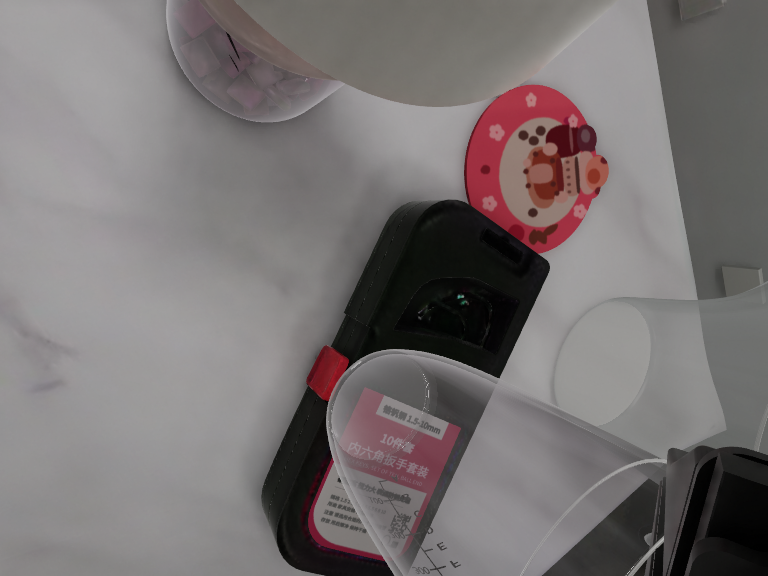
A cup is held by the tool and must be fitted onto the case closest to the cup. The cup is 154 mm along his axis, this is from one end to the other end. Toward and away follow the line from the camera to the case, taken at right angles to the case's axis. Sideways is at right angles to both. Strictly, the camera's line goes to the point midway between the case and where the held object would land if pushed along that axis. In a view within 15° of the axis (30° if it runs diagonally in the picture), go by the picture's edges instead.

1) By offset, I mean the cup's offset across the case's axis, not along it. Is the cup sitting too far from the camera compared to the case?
No

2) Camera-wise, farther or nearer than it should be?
Nearer

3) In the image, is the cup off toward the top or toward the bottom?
Bottom

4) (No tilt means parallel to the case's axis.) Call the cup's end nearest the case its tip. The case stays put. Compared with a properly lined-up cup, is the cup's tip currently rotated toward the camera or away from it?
The tip is rotated 4.4° toward the camera.

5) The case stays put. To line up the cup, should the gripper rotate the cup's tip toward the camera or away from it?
Rotate the tip 4.4° away from the camera.

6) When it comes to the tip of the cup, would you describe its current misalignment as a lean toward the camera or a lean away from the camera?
Toward
